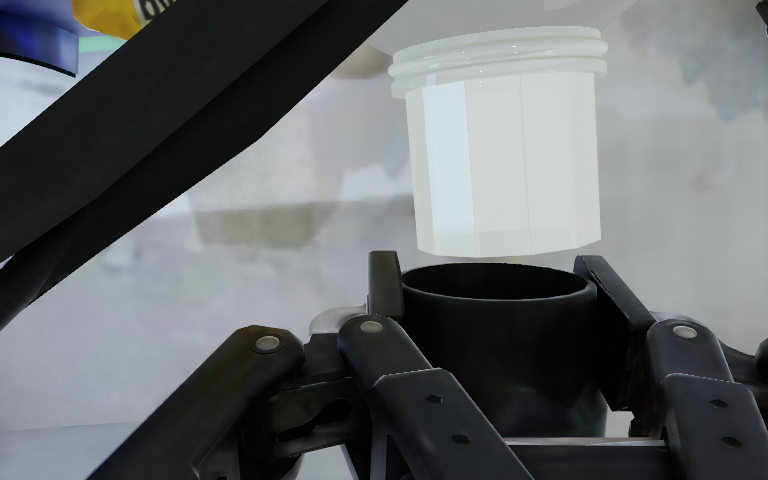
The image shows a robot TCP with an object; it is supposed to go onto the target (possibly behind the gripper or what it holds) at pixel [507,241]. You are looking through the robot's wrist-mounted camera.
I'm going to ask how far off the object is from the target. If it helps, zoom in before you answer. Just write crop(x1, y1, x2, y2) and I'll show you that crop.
crop(280, 70, 690, 480)
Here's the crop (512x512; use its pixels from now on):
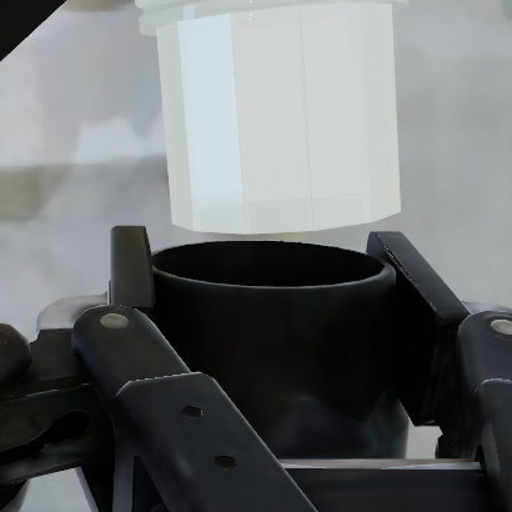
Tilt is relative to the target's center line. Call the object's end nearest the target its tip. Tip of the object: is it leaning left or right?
Right.
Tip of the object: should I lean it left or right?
Left.
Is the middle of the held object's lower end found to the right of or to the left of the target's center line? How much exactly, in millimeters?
4.2 mm left
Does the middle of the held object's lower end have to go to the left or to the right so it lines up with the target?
right
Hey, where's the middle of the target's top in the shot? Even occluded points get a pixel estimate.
[284, 213]
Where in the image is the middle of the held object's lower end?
[264, 260]
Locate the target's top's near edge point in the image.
[287, 233]
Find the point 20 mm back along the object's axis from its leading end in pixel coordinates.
[262, 363]
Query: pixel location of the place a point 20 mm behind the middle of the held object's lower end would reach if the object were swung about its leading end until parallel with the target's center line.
[271, 363]
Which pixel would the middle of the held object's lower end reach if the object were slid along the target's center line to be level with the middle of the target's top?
[261, 215]
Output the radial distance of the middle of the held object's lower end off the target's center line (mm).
4.2
